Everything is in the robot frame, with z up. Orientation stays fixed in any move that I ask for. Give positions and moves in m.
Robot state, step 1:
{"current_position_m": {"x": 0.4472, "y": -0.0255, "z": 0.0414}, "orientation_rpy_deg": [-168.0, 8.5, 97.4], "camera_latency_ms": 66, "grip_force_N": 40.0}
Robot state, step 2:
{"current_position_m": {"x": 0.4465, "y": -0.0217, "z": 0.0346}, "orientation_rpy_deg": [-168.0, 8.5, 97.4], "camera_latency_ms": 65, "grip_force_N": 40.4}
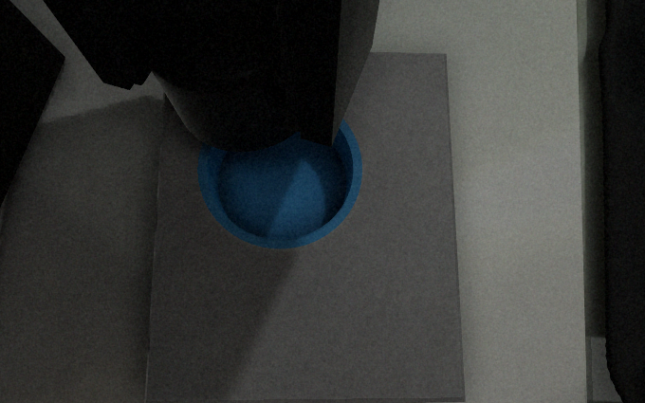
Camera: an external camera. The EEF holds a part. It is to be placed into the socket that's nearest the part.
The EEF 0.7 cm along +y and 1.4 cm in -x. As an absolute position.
{"x": 0.4325, "y": -0.0147, "z": 0.0346}
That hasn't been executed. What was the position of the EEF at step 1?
{"x": 0.4472, "y": -0.0255, "z": 0.0414}
